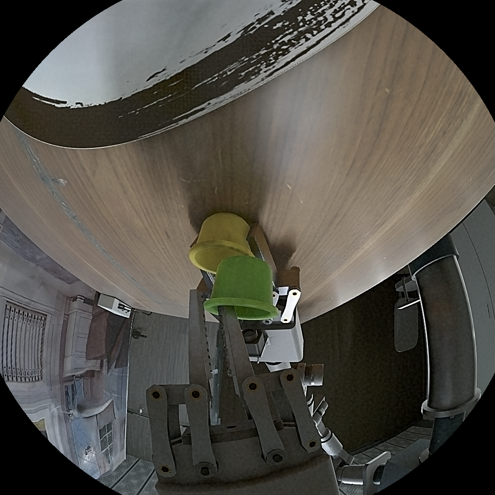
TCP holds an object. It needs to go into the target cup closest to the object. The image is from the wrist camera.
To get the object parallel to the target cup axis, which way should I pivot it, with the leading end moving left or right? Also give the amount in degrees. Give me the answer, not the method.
1° left
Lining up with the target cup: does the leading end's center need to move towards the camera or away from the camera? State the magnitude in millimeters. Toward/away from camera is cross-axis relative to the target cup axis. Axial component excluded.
13.5 mm away
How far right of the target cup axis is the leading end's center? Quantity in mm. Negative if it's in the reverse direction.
+18.5
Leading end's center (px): (245, 267)
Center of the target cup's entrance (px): (221, 262)
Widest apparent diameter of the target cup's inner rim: 55 px
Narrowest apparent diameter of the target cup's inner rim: 25 px
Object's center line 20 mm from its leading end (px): (242, 293)
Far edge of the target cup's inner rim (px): (221, 273)
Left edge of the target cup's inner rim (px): (194, 259)
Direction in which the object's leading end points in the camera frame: [0.09, -0.85, 0.52]
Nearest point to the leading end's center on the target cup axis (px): (220, 271)
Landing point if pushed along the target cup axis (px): (245, 257)
